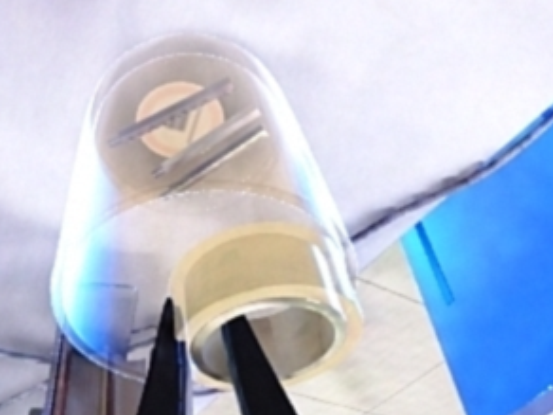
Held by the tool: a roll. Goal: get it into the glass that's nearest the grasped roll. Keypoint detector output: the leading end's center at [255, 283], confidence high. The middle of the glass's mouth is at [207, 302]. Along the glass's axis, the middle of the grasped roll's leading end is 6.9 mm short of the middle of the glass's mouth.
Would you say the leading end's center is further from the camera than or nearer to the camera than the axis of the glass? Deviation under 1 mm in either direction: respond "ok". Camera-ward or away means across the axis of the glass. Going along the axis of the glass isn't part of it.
Nearer
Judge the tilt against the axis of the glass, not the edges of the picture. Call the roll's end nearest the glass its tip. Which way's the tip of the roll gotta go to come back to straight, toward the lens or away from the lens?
Away
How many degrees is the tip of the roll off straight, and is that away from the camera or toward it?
3°, toward the camera
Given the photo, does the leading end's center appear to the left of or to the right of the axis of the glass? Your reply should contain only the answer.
Right
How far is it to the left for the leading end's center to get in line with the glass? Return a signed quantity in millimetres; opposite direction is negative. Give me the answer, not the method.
12.4
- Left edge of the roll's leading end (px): [168, 297]
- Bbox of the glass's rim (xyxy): [61, 192, 346, 379]
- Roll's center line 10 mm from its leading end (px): [262, 318]
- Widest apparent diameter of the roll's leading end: 176 px
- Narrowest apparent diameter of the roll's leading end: 108 px
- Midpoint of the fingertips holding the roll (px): [198, 301]
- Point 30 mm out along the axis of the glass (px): [218, 406]
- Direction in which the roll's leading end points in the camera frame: [-0.12, -0.72, 0.69]
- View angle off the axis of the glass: 50°
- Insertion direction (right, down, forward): [-0.09, -0.68, 0.73]
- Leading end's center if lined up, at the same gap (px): [209, 323]
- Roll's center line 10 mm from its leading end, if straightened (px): [261, 316]
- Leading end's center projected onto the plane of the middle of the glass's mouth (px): [250, 262]
